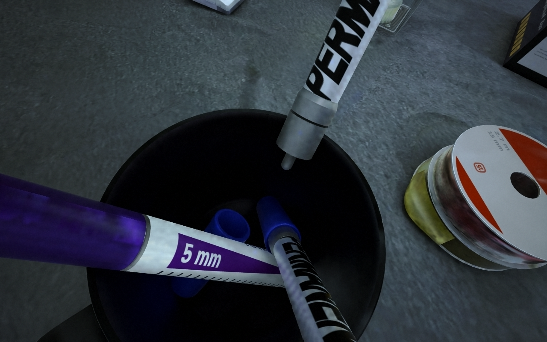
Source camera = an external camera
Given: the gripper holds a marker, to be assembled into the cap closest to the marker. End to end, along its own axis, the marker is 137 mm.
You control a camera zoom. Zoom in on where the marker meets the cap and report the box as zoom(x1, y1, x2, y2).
zoom(110, 30, 410, 330)
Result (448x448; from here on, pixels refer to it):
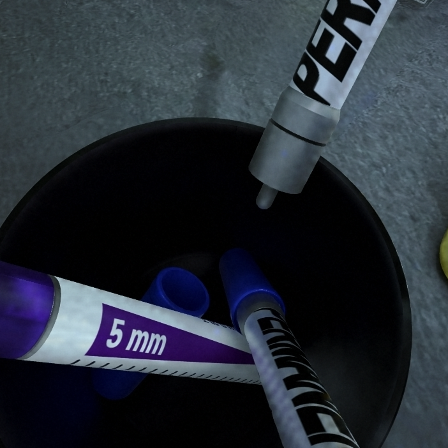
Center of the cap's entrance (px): x=184, y=289
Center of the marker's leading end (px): x=260, y=207
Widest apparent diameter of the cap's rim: 51 px
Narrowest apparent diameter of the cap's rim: 33 px
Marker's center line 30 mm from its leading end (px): x=322, y=80
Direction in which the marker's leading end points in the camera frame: [-0.38, 0.83, 0.42]
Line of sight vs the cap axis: 51 degrees
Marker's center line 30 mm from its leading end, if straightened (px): x=351, y=98
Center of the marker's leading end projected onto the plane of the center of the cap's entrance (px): x=182, y=303
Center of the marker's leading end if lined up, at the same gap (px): x=259, y=196
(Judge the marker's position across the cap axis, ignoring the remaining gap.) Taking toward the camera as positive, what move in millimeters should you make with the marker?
-5.0 mm
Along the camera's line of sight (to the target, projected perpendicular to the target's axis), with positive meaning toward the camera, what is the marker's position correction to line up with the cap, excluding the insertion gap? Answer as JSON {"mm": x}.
{"mm": -5.0}
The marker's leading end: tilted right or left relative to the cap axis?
Right
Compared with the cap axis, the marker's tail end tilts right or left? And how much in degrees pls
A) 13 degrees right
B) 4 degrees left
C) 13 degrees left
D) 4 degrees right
C
